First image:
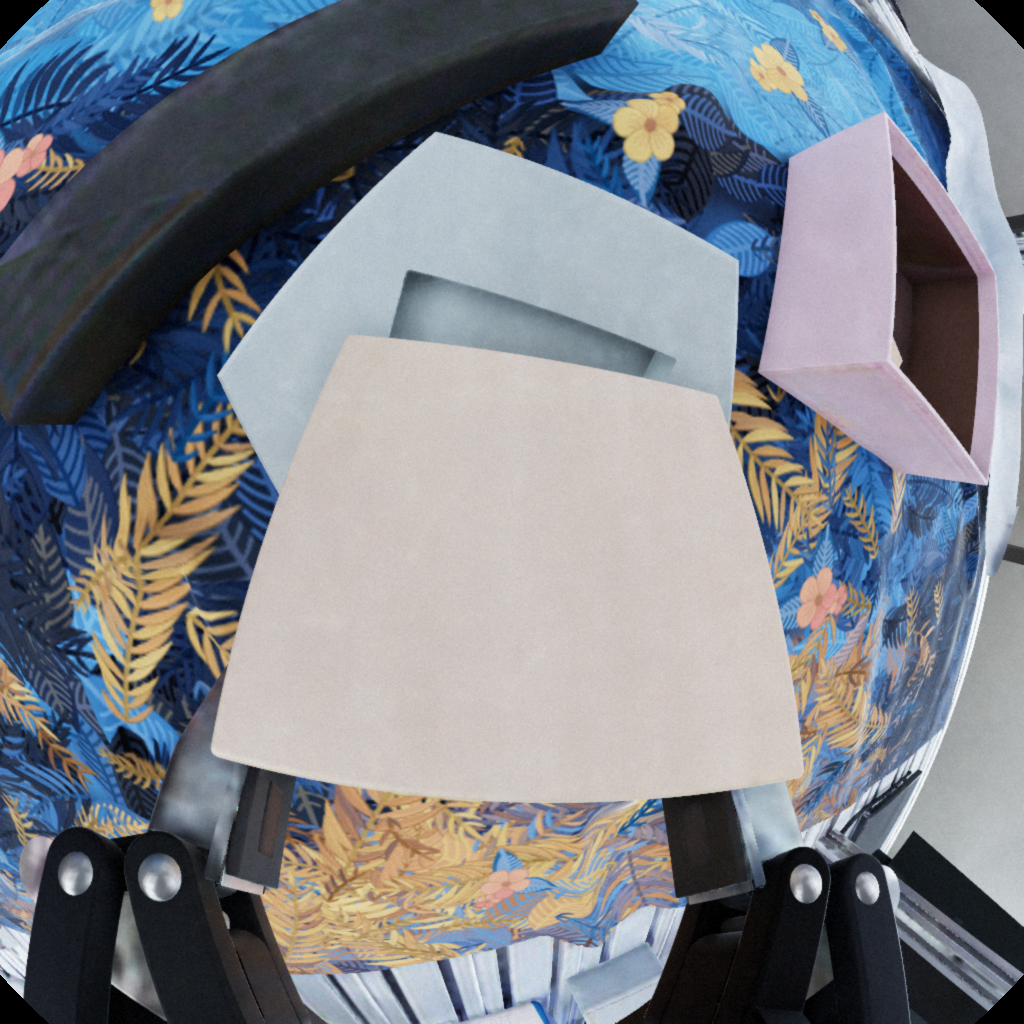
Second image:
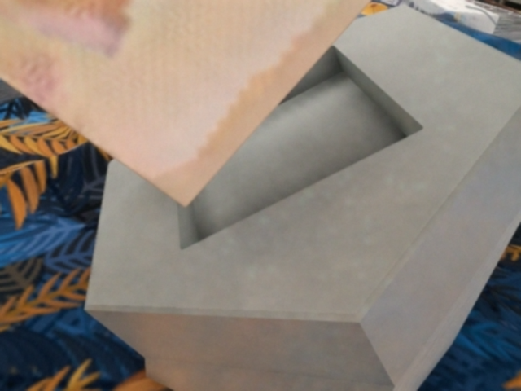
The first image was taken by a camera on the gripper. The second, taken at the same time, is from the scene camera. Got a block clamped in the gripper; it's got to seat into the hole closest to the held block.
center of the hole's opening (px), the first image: [504, 437]
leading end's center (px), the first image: [510, 478]
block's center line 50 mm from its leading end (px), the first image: [497, 746]
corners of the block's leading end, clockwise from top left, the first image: [347, 332], [718, 393], [604, 565], [371, 537]
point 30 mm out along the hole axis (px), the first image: [523, 525]
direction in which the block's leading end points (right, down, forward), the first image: [0.04, -0.82, 0.56]
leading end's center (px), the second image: [244, 75]
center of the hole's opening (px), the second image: [269, 130]
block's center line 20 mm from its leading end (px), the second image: [185, 17]
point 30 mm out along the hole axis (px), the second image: [219, 33]
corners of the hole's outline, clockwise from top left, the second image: [172, 131], [333, 44], [424, 128], [180, 250]
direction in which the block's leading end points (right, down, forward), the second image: [0.68, 0.55, 0.49]
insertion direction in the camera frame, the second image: [0.42, 0.68, 0.60]
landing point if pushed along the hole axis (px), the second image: [271, 127]
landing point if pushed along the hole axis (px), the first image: [500, 433]
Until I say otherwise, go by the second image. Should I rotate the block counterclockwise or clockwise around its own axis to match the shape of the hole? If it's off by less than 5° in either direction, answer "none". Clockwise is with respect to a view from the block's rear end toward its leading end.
clockwise
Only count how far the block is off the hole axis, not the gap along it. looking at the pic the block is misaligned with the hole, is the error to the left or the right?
to the right
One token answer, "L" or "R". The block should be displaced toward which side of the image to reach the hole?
L
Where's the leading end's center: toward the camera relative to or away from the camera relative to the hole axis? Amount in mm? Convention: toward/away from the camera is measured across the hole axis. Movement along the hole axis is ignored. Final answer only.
away, 1 mm
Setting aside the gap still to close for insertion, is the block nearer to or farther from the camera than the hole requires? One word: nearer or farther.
farther
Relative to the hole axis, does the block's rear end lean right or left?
left
